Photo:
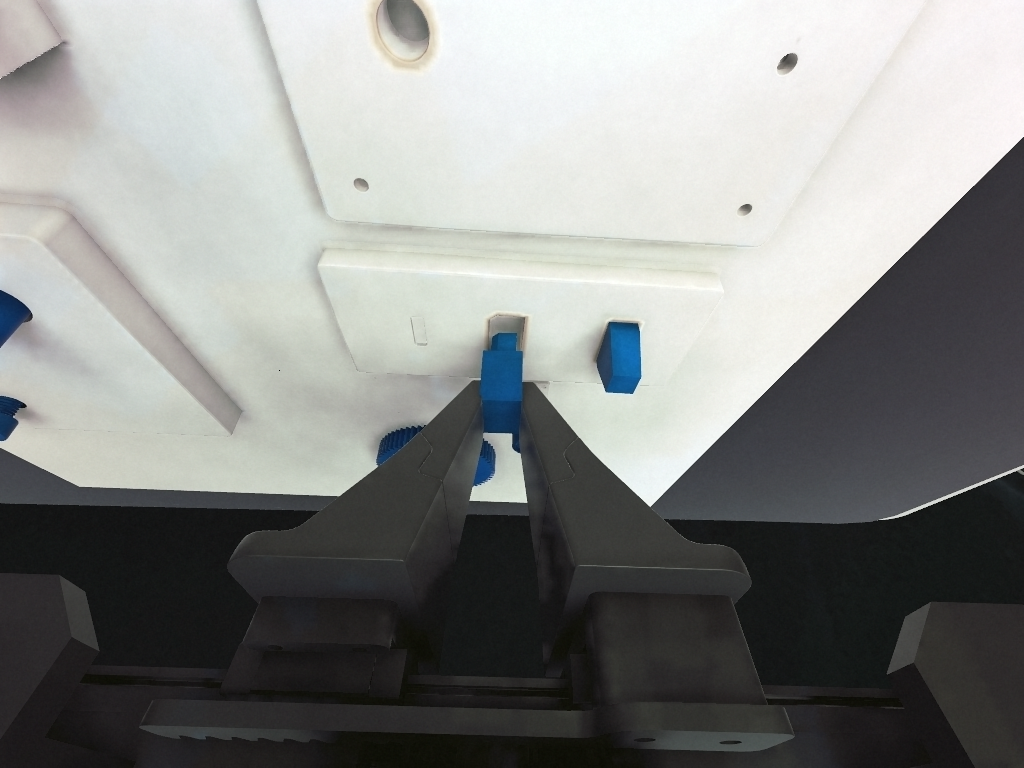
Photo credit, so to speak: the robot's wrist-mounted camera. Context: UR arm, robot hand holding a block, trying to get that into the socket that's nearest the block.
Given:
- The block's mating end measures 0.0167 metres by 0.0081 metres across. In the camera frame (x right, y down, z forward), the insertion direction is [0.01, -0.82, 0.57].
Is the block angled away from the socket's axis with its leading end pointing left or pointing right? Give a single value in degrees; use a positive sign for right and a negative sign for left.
+0.8
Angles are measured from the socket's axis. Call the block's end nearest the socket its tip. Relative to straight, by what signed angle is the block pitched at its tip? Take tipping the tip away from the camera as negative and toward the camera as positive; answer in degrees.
+2.4°
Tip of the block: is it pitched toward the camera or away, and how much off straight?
Toward, 2.4°
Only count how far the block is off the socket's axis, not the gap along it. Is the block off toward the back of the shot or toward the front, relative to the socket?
Toward the back
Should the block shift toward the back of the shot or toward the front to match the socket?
Toward the front
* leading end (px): (504, 348)
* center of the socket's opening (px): (505, 337)
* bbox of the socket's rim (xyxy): [488, 315, 524, 356]
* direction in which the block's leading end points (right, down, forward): [0.03, -0.85, 0.53]
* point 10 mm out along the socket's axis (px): (504, 361)
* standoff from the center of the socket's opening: 3 mm
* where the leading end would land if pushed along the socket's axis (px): (504, 342)
